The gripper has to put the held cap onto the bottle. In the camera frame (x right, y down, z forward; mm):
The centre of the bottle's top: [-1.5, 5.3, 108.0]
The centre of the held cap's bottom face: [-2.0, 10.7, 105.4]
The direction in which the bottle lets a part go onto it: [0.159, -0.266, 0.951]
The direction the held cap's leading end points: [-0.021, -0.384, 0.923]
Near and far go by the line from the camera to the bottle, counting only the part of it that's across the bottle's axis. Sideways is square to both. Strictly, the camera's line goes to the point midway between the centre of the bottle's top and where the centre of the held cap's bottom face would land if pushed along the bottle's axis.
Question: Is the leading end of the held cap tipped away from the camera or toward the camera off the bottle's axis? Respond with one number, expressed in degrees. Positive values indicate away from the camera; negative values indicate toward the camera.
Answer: -2
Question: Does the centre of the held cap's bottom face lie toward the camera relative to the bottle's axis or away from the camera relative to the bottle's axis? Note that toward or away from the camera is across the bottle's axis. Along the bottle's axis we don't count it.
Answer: away
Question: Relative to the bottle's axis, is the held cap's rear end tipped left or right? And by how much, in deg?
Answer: 12° right
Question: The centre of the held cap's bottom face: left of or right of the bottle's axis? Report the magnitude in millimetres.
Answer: 2.1 mm right
